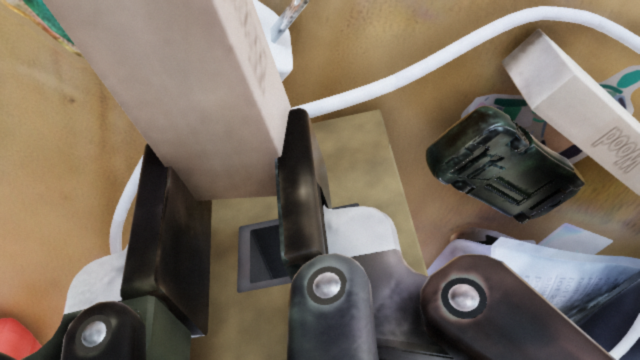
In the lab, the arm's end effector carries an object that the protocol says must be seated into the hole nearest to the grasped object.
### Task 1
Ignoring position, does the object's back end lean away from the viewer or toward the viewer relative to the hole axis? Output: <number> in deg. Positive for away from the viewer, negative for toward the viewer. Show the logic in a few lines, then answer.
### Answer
Leading end at (247, 170)
30 mm back along its center line: (195, 72)
If it were straight, that would be at (200, 53)
The difference has a component of 13.4 px toward the viewer
At about 2.73 px/mm, that's 13.4 / 2.73 = 4.9 mm
Its back end leans asin(4.9 / 30) = 9° that way, so its leading end points away from the viewer
=> -9
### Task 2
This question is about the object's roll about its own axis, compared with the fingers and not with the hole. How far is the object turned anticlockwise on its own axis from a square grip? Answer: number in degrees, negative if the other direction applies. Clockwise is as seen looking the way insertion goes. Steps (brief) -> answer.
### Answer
Across its leading end, its midline runs from (196, 174) to (301, 167)
Square in the fingers, that would run from (195, 182) to (300, 159)
So it's rolled about 10° clockwise
=> -10
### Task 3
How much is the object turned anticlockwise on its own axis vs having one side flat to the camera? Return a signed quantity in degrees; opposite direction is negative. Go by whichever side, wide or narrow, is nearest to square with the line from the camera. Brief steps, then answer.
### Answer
Across its leading end, its midline runs from (196, 174) to (301, 167)
Square to the camera, that would run from (198, 196) to (296, 145)
So it's rolled about 30° clockwise
=> -30
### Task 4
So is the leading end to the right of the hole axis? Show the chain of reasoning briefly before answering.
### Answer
Leading end at (247, 170), hole at (300, 245)
Gap along the axis ≈ 31.0 mm
Pushed straight in, it lands at (281, 255)
Its miss has a component of 21.7 px to the left
Scale that way ≈ 3.85 px/mm
Offset = 21.7 / 3.85 = 5.6 mm
=> no
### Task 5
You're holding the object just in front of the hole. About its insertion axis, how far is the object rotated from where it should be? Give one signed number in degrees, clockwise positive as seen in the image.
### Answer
+11°
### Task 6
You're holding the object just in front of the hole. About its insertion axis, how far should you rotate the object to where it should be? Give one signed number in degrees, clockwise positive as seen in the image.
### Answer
-11°
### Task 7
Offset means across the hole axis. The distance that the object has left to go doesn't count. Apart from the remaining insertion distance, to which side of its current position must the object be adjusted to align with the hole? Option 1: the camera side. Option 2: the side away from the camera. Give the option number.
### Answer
2
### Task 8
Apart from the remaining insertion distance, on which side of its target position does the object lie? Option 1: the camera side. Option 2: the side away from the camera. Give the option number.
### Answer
1
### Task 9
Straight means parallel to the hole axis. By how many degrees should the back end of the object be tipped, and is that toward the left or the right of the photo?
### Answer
4°, toward the right.
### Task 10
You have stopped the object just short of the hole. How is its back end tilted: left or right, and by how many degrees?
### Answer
Left, 4°
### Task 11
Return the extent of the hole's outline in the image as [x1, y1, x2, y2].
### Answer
[249, 210, 357, 283]
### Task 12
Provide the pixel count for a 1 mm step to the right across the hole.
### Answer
3.8
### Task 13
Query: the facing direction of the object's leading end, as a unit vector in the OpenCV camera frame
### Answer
[0.20, 0.56, 0.80]
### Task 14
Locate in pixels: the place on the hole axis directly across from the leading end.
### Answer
(270, 159)
